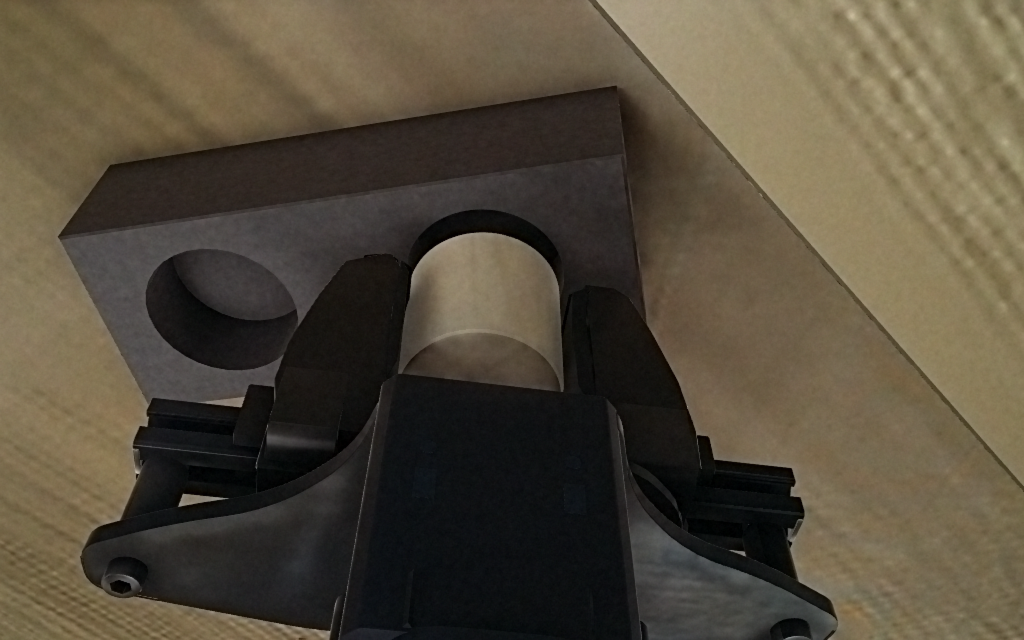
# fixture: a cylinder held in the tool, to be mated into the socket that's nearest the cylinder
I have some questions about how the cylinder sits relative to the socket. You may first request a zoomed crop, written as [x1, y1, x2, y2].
[320, 120, 650, 450]
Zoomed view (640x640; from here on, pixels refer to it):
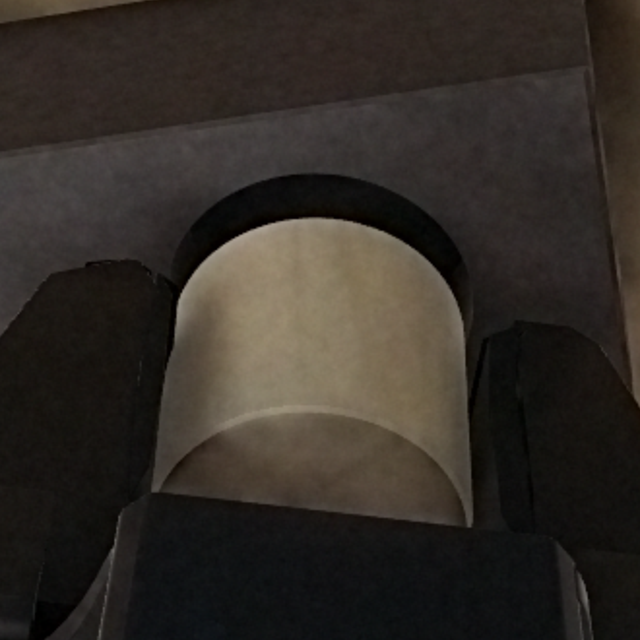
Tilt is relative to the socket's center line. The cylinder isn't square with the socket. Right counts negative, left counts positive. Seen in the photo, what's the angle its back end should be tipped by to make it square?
1.8°
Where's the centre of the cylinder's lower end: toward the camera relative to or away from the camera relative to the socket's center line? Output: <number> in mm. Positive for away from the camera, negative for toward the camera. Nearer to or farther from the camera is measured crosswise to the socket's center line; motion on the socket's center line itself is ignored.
-2
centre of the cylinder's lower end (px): (318, 338)
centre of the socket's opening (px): (319, 305)
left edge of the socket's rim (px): (166, 289)
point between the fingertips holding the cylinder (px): (315, 388)
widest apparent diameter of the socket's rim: 307 px
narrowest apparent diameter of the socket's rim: 251 px
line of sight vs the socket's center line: 35.2°
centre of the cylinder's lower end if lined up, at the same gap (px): (315, 351)
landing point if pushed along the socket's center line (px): (323, 292)
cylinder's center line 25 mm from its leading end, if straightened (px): (301, 500)
